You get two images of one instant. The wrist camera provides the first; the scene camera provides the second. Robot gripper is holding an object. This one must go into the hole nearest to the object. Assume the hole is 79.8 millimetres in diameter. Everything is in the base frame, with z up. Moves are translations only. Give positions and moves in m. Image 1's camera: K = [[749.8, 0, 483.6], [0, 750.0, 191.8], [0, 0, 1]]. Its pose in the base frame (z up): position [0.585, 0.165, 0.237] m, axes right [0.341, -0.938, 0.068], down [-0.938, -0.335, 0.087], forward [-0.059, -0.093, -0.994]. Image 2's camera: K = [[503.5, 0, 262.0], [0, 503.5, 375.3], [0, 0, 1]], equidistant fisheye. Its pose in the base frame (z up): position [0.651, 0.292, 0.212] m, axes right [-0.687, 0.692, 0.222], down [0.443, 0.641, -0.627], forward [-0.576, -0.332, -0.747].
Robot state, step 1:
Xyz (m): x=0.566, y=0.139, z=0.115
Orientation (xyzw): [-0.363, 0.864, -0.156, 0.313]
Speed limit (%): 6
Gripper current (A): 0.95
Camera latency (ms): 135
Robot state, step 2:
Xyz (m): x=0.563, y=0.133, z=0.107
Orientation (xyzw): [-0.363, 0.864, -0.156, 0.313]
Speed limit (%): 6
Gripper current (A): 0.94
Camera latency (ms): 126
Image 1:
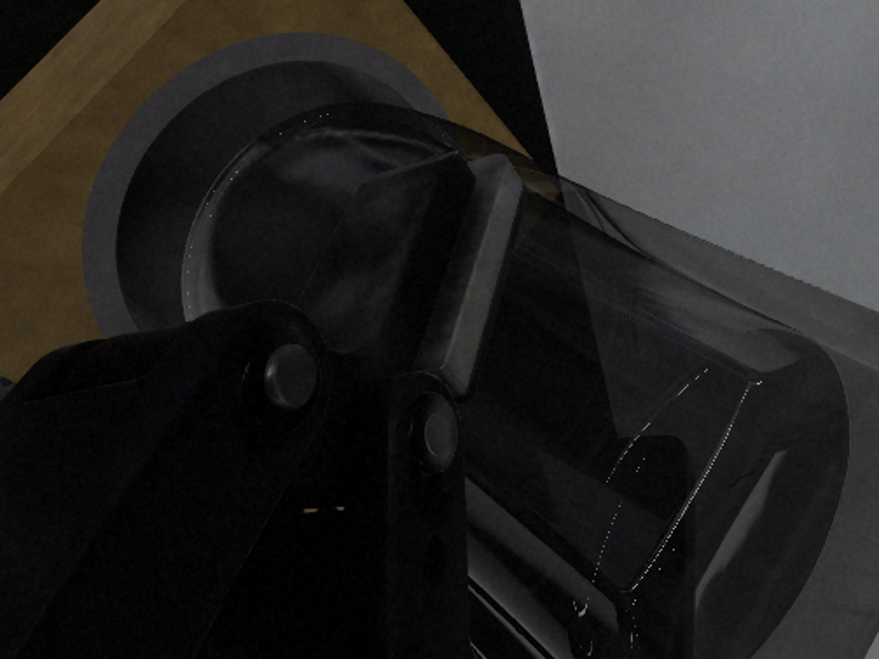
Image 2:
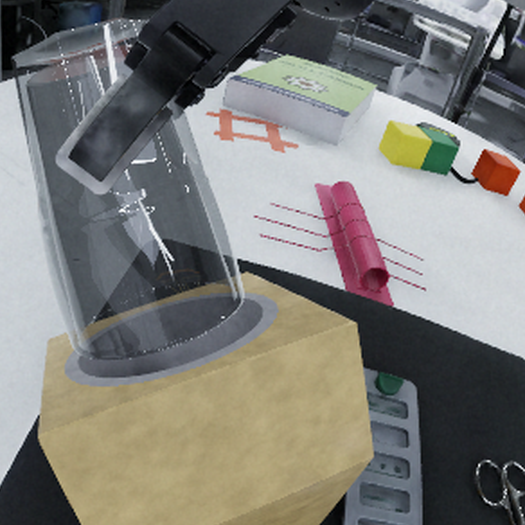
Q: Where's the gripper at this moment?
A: x=0.563, y=0.133, z=0.107
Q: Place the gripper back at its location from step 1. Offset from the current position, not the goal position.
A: x=0.003, y=0.006, z=0.008
